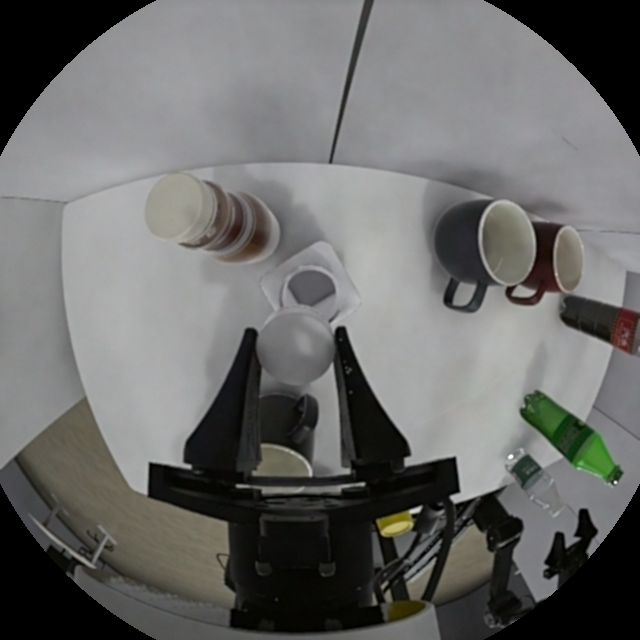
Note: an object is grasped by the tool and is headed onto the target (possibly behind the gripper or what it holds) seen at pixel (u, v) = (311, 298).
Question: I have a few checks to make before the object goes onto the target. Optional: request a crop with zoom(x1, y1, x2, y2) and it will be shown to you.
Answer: zoom(190, 200, 400, 410)
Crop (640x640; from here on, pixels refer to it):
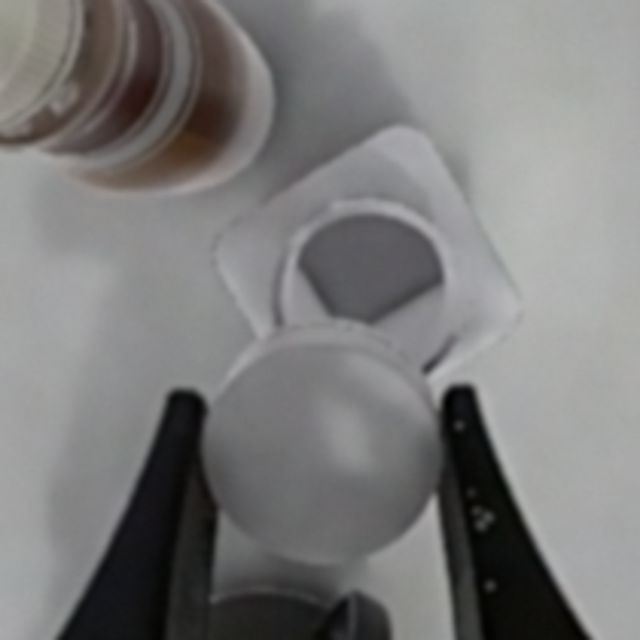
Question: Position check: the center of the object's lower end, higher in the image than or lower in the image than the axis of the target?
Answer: lower
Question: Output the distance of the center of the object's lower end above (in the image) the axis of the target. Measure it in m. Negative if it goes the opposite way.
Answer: -0.0230
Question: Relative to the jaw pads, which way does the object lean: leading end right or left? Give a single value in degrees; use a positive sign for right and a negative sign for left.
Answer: +1
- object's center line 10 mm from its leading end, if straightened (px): [323, 445]
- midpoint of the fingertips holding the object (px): [323, 412]
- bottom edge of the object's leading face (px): [329, 524]
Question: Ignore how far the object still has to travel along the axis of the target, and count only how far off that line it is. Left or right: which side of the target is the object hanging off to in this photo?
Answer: left
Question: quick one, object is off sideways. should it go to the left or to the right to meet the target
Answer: to the right
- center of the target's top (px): [368, 300]
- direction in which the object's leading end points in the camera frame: [-0.04, -0.27, 0.96]
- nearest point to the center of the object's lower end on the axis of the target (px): [368, 304]
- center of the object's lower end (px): [326, 426]
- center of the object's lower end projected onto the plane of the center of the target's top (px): [327, 419]
